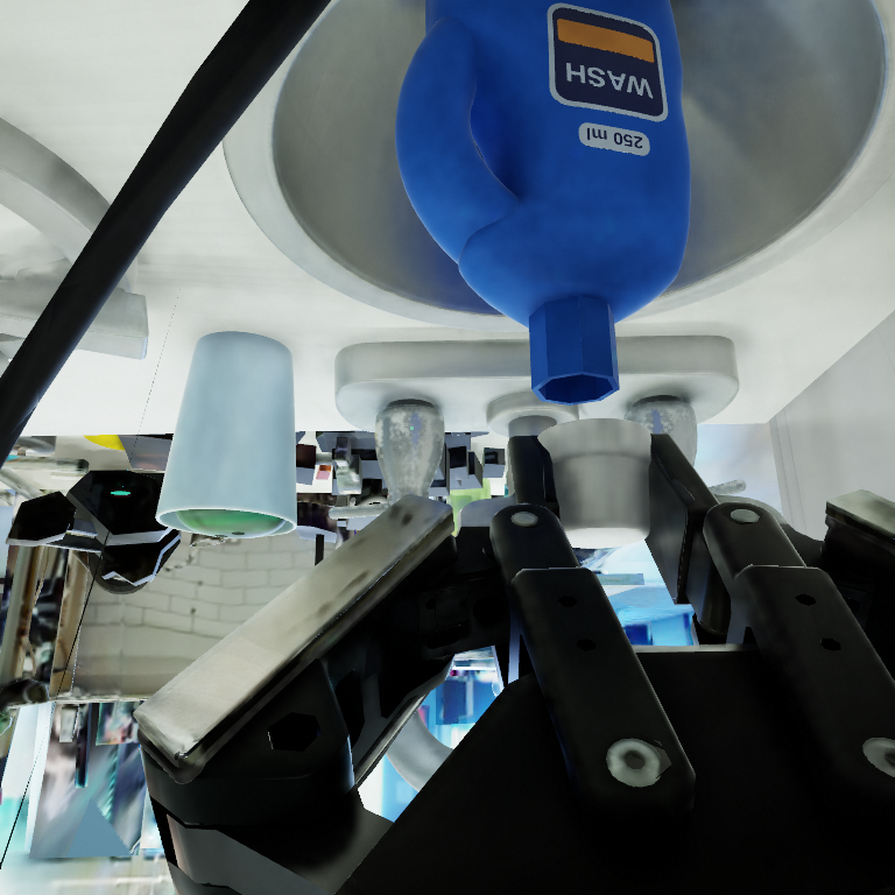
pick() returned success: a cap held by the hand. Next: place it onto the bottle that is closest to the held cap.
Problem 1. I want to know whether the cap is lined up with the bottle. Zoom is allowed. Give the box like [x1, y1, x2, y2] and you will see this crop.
[490, 320, 790, 620]
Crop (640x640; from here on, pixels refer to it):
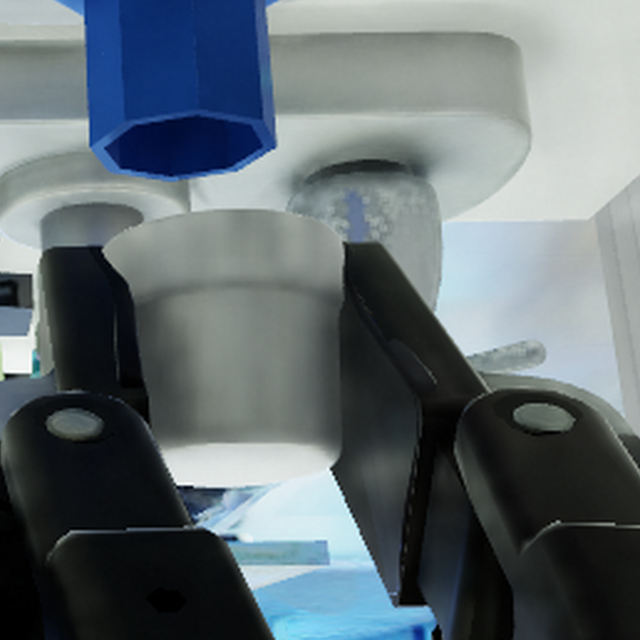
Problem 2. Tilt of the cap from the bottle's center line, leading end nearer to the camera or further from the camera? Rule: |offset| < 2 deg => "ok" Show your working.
If it were straight, the cap would be seen about 71° from end-on
It's seen about 70° from end-on
Its back end leans 71 - 70 = 1° nearer to the camera, so its leading end points further from the camera
Final answer: ok
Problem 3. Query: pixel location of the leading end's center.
[218, 252]
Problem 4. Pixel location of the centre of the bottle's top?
[183, 148]
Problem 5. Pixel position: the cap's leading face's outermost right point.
[342, 244]
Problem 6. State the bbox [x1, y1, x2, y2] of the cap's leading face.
[98, 206, 342, 292]
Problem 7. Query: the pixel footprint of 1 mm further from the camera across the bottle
3.5
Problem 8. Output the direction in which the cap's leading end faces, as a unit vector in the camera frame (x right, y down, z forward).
[0.00, -0.94, 0.34]
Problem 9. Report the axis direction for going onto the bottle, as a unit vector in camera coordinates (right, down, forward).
[-0.01, -0.95, 0.32]
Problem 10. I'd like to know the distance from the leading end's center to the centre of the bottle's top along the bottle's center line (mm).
12.1
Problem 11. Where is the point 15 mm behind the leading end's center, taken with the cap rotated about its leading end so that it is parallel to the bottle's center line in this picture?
[228, 391]
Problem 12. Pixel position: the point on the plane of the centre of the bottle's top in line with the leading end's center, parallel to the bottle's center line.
[211, 146]
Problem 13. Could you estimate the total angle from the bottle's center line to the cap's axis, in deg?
2
